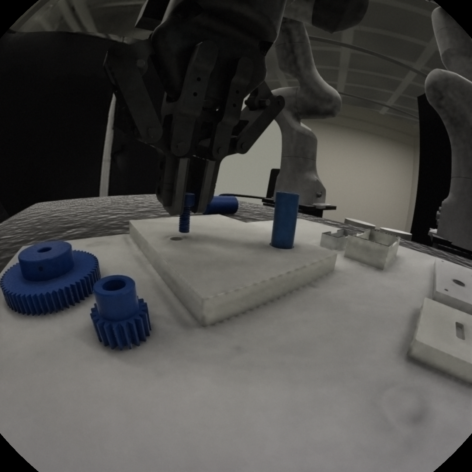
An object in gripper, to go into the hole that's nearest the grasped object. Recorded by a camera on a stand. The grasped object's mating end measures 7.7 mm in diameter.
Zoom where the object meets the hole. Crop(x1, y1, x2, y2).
crop(150, 170, 250, 270)
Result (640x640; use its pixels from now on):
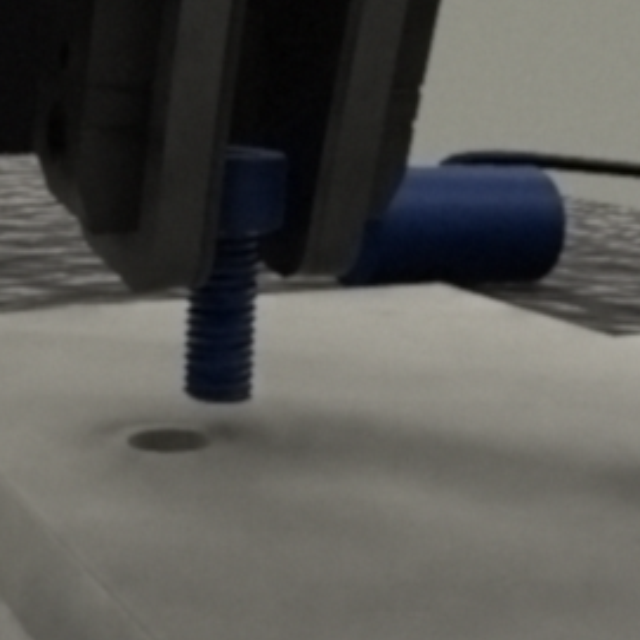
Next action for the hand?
Move the object 5.2 mm left and 5.3 mm to the near side. Then push it straight in.
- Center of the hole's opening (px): [170, 439]
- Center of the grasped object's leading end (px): [217, 395]
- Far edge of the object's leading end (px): [217, 385]
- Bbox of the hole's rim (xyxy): [128, 427, 211, 451]
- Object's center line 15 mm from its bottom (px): [223, 259]
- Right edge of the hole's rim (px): [212, 439]
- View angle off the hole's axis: 74 deg
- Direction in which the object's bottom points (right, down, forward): [-0.10, 0.96, 0.27]
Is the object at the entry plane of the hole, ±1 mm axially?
No
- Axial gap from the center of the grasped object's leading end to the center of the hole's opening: 3.4 mm
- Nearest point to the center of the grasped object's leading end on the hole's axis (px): [169, 407]
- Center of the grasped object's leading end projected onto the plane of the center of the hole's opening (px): [217, 425]
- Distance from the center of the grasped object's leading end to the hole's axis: 7.4 mm
